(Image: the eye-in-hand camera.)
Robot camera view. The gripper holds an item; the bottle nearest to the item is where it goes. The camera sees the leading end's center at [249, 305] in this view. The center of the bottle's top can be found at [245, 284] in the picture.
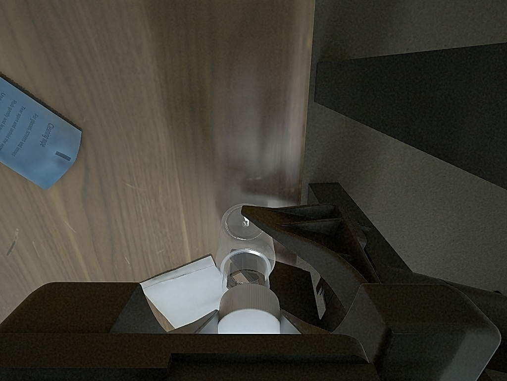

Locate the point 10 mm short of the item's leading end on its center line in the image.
[249, 319]

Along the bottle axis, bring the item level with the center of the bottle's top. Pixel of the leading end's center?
[249, 286]

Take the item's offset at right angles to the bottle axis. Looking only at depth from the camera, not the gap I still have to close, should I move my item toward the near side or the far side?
Toward the near side.

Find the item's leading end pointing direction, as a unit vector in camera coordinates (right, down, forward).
[-0.01, -0.43, 0.90]

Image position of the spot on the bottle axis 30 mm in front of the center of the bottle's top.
[245, 324]

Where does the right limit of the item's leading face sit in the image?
[279, 305]
